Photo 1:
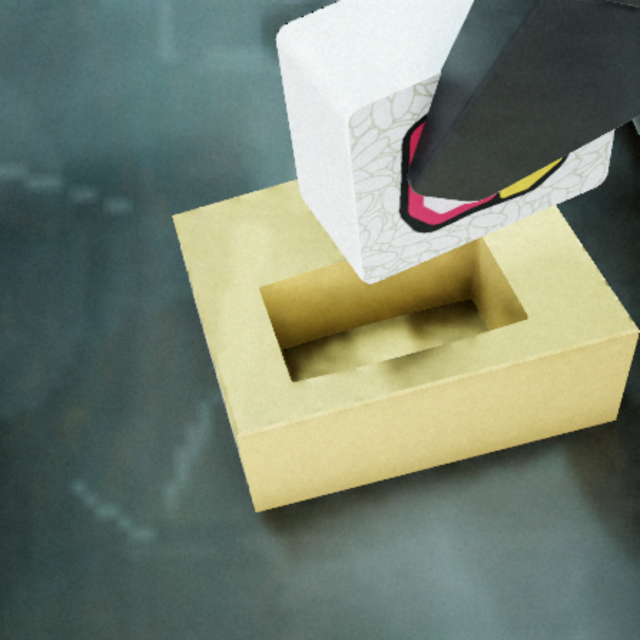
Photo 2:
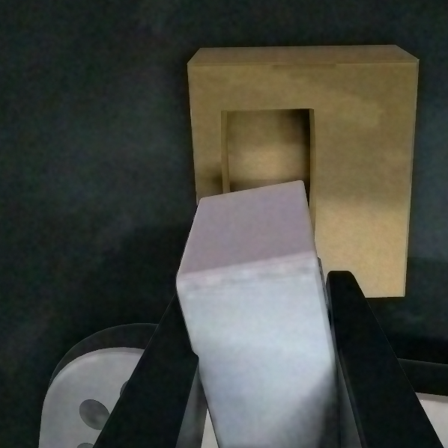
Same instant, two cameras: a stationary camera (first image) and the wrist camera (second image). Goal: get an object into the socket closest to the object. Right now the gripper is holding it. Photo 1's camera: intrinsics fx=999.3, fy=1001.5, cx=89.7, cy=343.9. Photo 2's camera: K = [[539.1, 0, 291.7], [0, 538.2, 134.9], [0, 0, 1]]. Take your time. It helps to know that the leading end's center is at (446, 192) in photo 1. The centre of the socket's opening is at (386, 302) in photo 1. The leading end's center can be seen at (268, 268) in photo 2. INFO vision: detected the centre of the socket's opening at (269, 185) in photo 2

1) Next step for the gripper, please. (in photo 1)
Roll the object 9° clockwise, as seen from its back end. Move the object 8.7 mm to the left and 2.6 mm nearer to the camera. Then push it straight in.
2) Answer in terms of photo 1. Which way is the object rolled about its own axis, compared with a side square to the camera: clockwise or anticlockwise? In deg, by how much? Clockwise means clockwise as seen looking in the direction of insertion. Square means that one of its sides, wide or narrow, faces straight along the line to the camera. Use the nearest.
anticlockwise, 29°
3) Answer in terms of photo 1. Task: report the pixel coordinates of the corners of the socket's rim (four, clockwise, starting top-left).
(257, 285), (475, 224), (531, 321), (292, 385)
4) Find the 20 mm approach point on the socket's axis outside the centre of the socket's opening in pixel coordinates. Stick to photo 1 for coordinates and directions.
(383, 214)
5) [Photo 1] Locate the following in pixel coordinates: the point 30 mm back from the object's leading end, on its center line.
(445, 14)
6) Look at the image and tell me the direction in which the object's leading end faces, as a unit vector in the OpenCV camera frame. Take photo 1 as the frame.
[0.27, 0.60, 0.75]
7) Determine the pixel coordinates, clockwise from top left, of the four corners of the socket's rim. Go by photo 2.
(218, 110), (316, 108), (315, 254), (226, 257)
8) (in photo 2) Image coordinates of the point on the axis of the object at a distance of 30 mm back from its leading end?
(269, 372)
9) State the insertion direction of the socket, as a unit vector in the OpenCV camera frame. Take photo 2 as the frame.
[-0.04, -0.30, 0.95]
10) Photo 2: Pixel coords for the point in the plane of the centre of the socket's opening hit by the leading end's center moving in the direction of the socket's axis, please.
(268, 220)
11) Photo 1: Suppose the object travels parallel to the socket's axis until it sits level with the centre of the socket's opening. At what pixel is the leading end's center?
(443, 288)
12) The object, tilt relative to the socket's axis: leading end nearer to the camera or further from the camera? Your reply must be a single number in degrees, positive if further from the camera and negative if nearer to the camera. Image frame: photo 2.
1
